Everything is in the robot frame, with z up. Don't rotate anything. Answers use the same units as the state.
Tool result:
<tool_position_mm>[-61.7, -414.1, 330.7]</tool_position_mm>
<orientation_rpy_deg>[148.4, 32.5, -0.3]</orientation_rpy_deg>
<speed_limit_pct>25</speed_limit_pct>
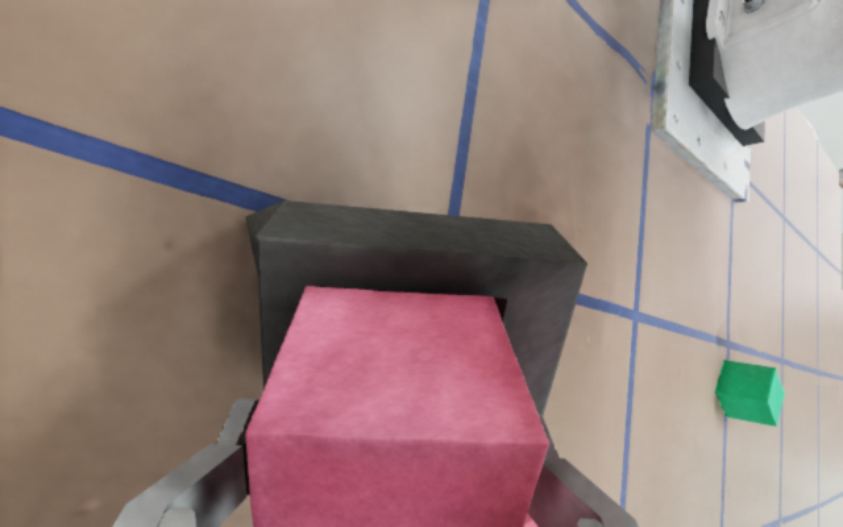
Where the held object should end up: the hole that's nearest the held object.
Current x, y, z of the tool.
[-61.7, -414.1, 330.7]

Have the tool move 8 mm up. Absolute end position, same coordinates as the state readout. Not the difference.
[-61.7, -414.1, 338.7]
